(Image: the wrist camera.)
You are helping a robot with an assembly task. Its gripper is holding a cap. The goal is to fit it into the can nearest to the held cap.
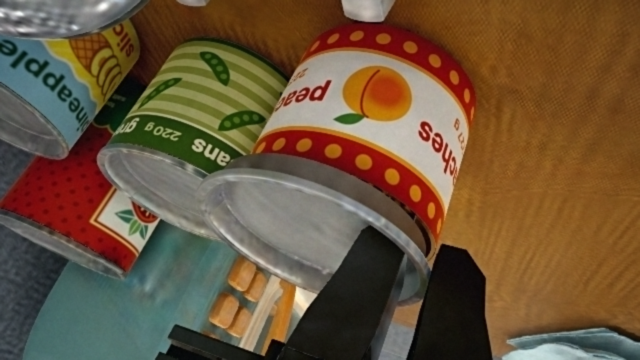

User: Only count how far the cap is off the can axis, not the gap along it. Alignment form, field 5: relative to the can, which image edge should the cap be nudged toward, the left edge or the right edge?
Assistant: Right edge
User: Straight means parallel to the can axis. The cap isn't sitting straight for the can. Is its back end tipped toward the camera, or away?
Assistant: Toward
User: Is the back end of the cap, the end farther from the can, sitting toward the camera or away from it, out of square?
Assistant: Toward the camera
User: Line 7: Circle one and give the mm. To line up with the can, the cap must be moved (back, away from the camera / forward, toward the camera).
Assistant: Back, away from the camera, 16.5 mm
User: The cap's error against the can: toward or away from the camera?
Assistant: Toward
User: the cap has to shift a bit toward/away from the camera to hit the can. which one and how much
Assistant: away, 16.5 mm
